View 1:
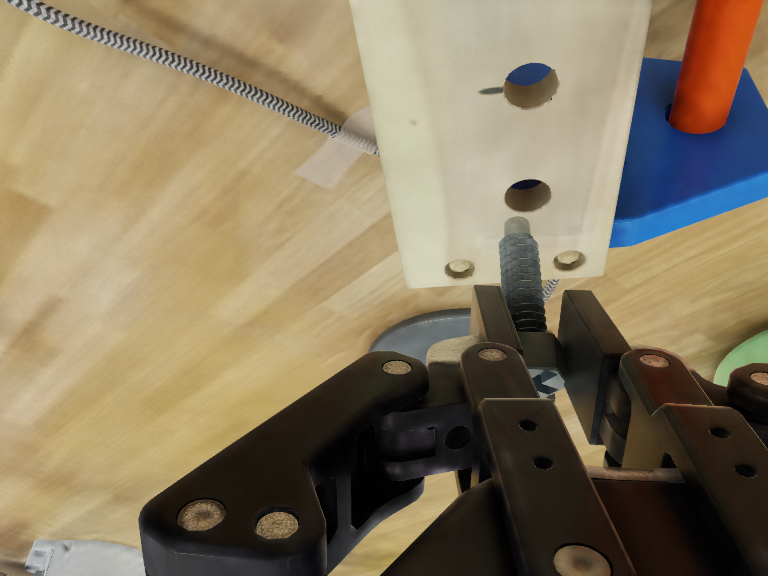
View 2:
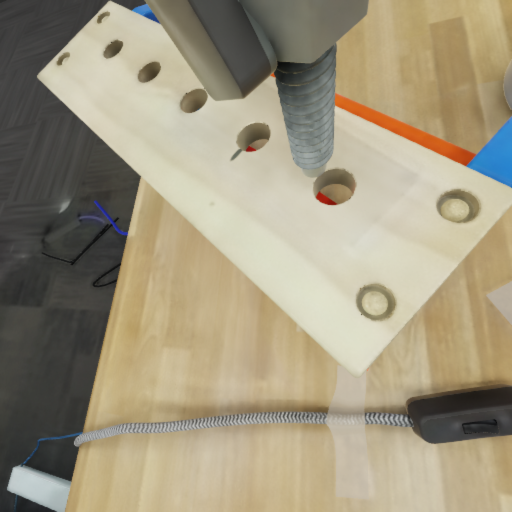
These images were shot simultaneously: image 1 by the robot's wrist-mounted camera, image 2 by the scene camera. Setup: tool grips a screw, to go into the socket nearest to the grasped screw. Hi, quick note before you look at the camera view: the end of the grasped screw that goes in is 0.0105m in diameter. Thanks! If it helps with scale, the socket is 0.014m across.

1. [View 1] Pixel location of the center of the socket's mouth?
[527, 196]

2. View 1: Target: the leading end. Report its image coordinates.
[516, 223]

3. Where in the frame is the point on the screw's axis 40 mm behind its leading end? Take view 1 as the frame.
[526, 343]

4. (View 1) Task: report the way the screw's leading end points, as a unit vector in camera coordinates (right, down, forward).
[0.04, -0.83, 0.56]

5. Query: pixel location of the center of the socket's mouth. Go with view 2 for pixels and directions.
[333, 186]

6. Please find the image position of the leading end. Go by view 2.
[313, 167]

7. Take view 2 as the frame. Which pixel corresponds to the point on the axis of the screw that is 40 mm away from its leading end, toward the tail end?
[300, 25]

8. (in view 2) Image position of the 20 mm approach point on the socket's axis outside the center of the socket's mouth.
[333, 147]

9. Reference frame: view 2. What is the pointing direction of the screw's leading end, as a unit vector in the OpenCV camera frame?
[0.26, 0.23, 0.94]

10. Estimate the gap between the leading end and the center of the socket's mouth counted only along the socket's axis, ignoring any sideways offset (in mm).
14 mm

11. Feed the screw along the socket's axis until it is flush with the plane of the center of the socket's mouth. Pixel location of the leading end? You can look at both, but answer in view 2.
[316, 191]

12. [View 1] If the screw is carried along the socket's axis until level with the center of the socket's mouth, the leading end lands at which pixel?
[512, 189]

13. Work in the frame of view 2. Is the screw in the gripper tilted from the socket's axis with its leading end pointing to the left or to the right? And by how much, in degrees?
Left, 1°

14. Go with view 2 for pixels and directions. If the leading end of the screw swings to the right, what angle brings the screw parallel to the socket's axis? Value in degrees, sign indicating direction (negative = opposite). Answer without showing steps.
1

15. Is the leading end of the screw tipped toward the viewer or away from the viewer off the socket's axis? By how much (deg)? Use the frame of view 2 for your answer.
Away, 3°

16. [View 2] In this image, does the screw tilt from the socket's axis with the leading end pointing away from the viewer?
Yes

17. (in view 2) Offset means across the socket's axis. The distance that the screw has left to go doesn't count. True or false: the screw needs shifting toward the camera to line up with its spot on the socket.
False

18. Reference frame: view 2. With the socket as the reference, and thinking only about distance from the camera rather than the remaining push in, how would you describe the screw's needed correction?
Further from the camera
